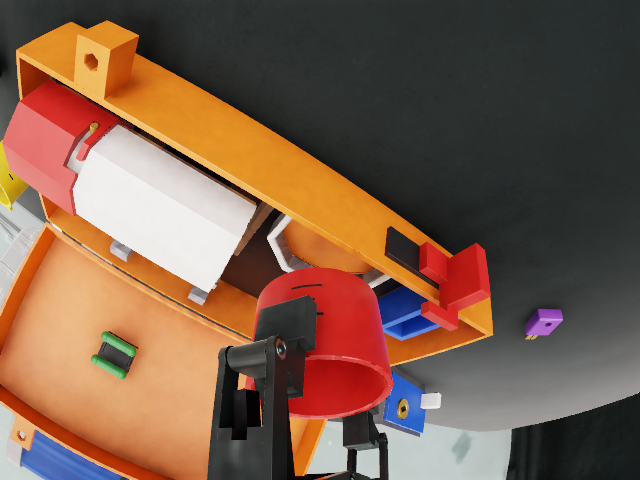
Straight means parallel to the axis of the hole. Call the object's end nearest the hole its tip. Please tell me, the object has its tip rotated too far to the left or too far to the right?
Too far to the left.
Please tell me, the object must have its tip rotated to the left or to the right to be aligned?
To the right.
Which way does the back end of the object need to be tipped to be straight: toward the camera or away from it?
The back end needs to be tipped away from the camera.
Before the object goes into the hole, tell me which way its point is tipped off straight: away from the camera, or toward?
Away
